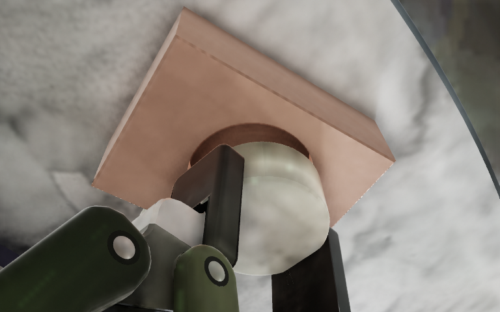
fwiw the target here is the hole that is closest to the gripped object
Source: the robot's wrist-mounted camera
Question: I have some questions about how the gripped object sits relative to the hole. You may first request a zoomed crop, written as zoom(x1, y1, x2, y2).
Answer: zoom(110, 50, 360, 300)
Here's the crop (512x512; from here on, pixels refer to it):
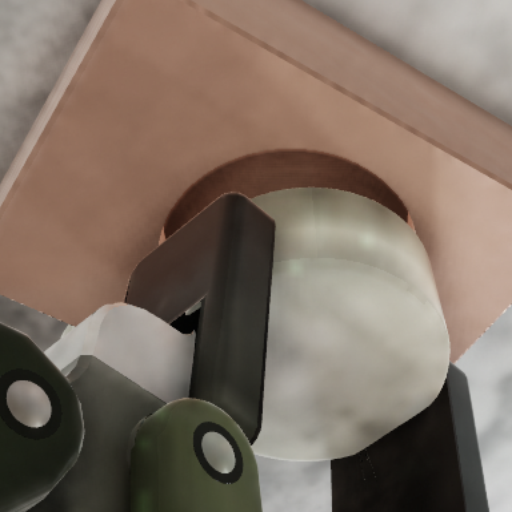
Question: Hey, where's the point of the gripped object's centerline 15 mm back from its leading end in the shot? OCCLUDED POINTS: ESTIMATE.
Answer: (312, 364)
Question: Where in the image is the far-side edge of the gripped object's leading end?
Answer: (312, 383)
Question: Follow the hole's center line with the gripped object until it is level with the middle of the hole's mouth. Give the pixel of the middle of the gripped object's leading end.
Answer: (305, 284)
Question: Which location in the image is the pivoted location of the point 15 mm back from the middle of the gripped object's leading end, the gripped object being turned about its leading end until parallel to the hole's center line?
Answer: (311, 362)
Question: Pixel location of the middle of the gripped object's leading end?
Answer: (306, 292)
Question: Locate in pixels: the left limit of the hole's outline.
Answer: (159, 271)
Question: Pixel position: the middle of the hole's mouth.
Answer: (288, 261)
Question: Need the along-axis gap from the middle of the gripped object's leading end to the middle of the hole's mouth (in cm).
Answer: 0.19 cm
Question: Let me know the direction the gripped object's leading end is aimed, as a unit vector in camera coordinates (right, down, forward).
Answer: [-0.04, -0.57, 0.82]
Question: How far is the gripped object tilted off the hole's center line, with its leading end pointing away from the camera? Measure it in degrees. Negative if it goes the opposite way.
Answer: -1
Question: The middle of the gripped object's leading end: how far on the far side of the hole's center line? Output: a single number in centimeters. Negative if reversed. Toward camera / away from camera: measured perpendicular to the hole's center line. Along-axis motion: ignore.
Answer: +0.44
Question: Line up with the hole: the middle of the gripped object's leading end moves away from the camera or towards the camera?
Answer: towards
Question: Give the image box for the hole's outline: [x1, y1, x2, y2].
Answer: [157, 149, 417, 358]
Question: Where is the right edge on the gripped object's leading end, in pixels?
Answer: (432, 283)
